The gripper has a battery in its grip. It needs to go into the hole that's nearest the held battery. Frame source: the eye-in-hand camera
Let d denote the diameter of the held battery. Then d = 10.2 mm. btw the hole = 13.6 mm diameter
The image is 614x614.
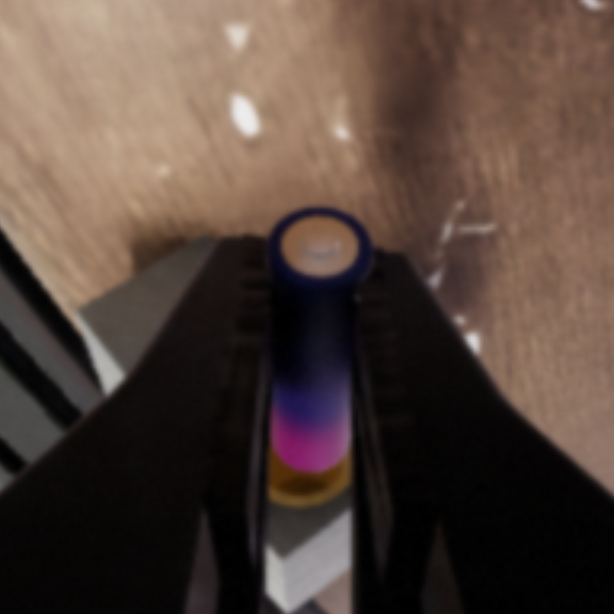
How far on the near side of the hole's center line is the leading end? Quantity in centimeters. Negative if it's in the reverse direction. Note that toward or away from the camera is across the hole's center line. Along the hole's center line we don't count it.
+0.2
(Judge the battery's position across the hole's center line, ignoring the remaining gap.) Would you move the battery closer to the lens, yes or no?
No
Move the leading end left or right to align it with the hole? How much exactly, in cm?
left, 0.2 cm
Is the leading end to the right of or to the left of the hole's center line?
right
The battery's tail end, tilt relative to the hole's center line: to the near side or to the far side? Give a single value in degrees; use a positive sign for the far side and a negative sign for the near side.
+1
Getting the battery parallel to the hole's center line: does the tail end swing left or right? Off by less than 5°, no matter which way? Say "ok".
ok
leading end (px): (310, 439)
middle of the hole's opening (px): (299, 452)
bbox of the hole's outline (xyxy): [251, 410, 348, 495]
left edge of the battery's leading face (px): (271, 439)
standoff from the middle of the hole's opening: 1.0 cm
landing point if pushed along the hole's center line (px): (310, 466)
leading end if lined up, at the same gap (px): (299, 424)
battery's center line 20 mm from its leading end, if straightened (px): (310, 368)
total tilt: 1°
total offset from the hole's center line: 0.3 cm
